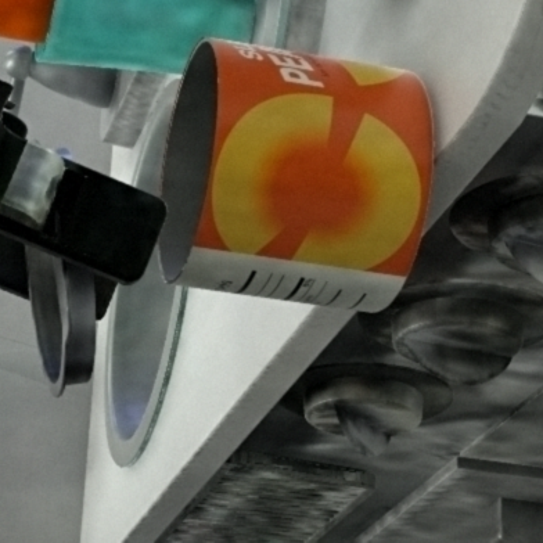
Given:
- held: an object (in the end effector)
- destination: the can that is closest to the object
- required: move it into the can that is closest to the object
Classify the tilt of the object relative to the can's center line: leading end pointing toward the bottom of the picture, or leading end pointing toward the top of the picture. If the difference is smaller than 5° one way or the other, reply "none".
Up
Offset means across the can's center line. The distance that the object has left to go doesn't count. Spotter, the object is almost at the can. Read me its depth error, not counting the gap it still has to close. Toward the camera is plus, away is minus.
-6.0 mm
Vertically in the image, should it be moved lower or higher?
Higher
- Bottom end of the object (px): (74, 264)
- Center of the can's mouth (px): (188, 160)
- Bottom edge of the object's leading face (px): (83, 382)
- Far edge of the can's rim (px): (166, 160)
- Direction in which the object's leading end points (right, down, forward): [0.97, -0.08, 0.23]
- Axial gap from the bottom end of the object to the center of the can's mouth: 24.0 mm
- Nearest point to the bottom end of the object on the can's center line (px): (96, 145)
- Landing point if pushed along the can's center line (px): (165, 278)
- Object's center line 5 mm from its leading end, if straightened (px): (54, 262)
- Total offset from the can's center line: 31.3 mm
